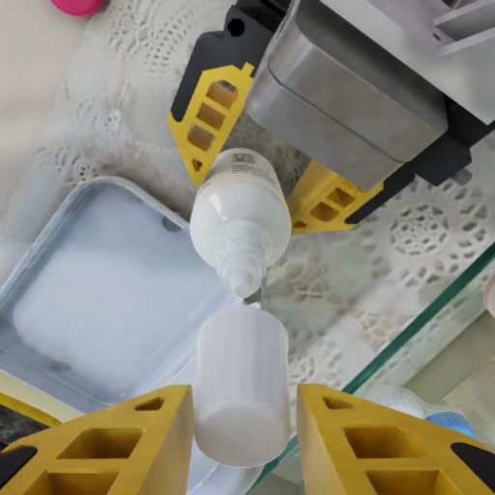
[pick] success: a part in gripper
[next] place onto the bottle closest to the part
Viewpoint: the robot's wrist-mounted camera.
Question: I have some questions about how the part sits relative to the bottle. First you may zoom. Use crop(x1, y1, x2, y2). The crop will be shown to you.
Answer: crop(140, 250, 330, 440)
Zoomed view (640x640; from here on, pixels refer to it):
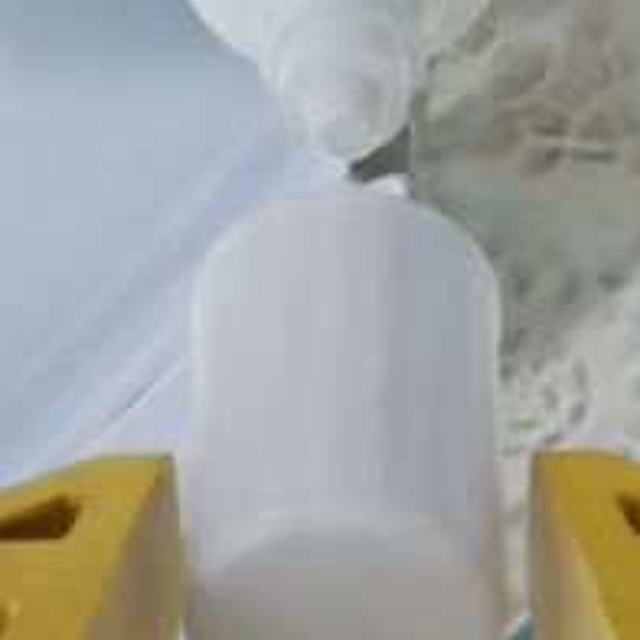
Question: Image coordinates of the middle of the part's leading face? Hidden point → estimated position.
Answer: (346, 312)
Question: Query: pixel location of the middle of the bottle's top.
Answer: (345, 137)
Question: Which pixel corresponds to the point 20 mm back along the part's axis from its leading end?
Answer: (345, 503)
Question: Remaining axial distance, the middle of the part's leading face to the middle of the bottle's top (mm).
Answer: 22.1 mm
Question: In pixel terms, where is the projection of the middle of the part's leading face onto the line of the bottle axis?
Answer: (346, 282)
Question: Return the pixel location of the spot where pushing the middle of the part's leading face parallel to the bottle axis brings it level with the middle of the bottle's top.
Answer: (345, 163)
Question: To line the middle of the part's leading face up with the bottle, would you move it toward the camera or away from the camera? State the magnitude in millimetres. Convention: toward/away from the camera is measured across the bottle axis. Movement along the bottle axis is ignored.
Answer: 2.9 mm toward
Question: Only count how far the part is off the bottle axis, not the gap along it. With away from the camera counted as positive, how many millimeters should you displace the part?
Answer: -2.9 mm
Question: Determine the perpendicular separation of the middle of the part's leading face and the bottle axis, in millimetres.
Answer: 2.9
